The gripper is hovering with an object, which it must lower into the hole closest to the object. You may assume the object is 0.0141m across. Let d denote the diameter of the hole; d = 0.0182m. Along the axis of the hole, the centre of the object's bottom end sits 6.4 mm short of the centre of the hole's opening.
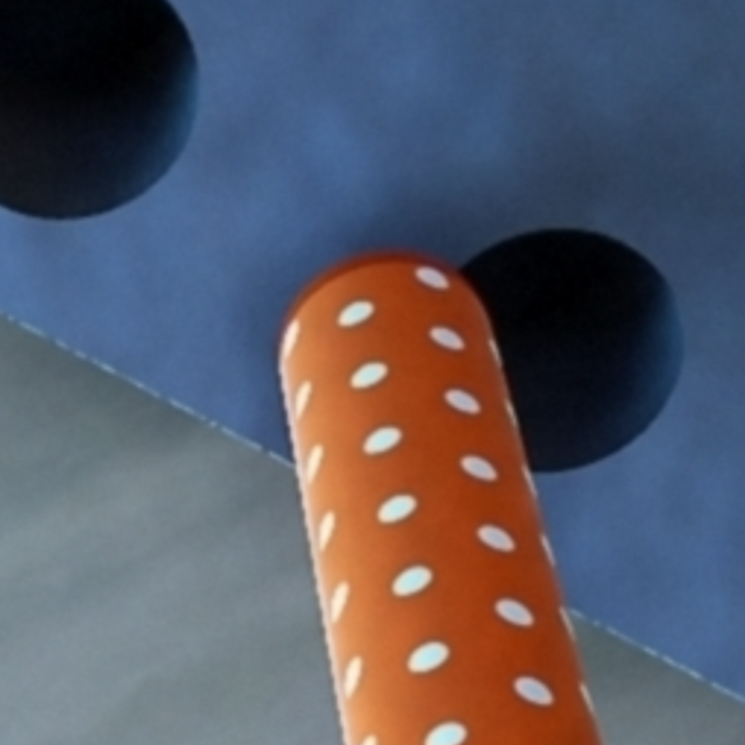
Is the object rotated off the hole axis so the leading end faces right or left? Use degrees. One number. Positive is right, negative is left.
-1
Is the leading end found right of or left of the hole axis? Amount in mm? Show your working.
Leading end at [382, 338], hole at [550, 353]
Gap along the axis ≈ 6.4 mm
Pushed straight in, it lands at [375, 299]
Its miss has a component of 159.4 px left
Scale that way ≈ 14.81 px/mm
Offset = 159.4 / 14.81 = 10.8 mm
=> 10.8 mm left
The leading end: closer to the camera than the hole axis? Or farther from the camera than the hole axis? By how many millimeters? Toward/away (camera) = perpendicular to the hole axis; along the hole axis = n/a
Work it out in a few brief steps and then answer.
Leading end at [382, 338], hole at [550, 353]
Gap along the axis ≈ 6.4 mm
Pushed straight in, it lands at [375, 299]
Its miss has a component of 93.6 px closer to the camera
Scale that way ≈ 13.34 px/mm
Offset = 93.6 / 13.34 = 7.0 mm
=> 7.0 mm closer
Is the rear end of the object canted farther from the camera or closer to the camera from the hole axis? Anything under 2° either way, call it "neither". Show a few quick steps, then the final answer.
If it were straight, the object would be seen about 25° from end-on
It's seen about 32° from end-on
Its rear end leans 32 - 25 = 7° farther from the camera, so its leading end points closer to the camera
=> Farther
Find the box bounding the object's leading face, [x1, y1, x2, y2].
[278, 246, 486, 426]
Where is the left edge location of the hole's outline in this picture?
[419, 385]
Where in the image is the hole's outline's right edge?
[682, 321]
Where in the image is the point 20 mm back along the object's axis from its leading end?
[417, 502]
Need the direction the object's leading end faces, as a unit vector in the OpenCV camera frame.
[-0.01, -0.65, 0.76]
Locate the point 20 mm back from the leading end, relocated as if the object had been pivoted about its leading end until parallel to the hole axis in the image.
[404, 470]
